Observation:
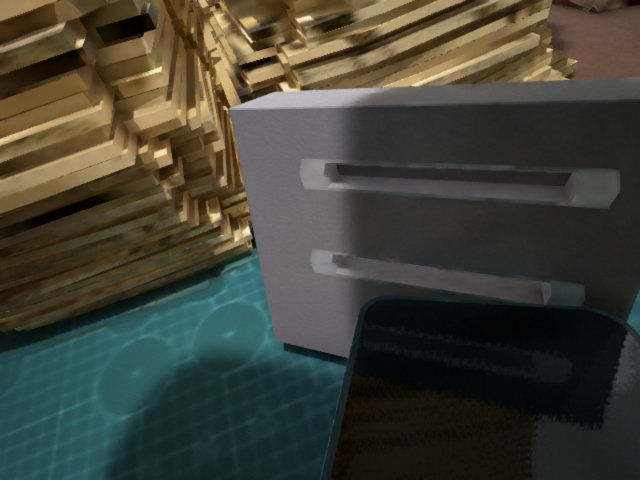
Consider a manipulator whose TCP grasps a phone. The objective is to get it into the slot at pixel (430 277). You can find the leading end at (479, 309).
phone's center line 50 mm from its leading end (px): (509, 438)
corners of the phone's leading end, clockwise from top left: (377, 292), (599, 305), (592, 327), (378, 312)
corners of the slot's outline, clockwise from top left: (330, 253), (554, 283), (548, 305), (332, 272)
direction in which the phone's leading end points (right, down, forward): [0.23, -0.44, 0.87]
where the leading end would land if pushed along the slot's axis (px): (481, 284)
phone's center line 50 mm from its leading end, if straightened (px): (472, 439)
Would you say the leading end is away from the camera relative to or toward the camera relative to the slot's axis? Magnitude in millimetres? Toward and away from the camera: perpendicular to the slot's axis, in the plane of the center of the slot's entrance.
toward, 0.7 mm
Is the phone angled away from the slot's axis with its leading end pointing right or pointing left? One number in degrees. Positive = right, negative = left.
-9
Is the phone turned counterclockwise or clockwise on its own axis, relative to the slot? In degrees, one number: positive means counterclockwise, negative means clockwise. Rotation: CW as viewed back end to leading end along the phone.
+1
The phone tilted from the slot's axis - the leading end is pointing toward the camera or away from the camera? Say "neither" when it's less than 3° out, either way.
away
